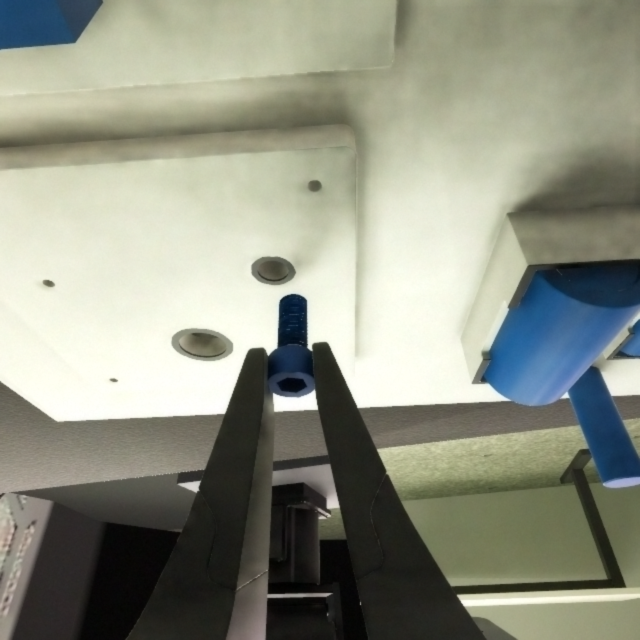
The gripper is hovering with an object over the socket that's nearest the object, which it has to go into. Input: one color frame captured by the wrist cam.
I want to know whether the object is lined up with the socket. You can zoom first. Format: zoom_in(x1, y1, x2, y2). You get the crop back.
zoom_in(230, 220, 410, 400)
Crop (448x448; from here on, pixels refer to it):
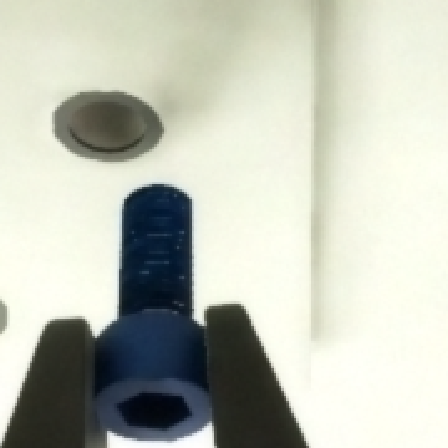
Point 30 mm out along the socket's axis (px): (95, 347)
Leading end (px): (157, 204)
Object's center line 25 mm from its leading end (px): (154, 385)
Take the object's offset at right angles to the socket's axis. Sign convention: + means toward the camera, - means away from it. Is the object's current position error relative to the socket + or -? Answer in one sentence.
The error is -.
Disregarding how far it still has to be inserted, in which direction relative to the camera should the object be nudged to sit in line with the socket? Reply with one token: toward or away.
toward
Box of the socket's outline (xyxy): [68, 101, 145, 153]
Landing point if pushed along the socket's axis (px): (158, 148)
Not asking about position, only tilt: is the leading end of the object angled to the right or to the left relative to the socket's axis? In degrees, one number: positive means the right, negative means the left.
0.0
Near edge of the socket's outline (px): (107, 101)
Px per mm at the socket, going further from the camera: 5.7
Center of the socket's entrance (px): (107, 127)
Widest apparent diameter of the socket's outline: 78 px
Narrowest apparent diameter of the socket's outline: 52 px
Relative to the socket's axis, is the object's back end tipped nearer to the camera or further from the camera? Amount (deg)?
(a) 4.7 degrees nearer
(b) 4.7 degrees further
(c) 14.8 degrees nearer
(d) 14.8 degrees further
a
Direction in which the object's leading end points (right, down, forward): [-0.03, -0.76, 0.65]
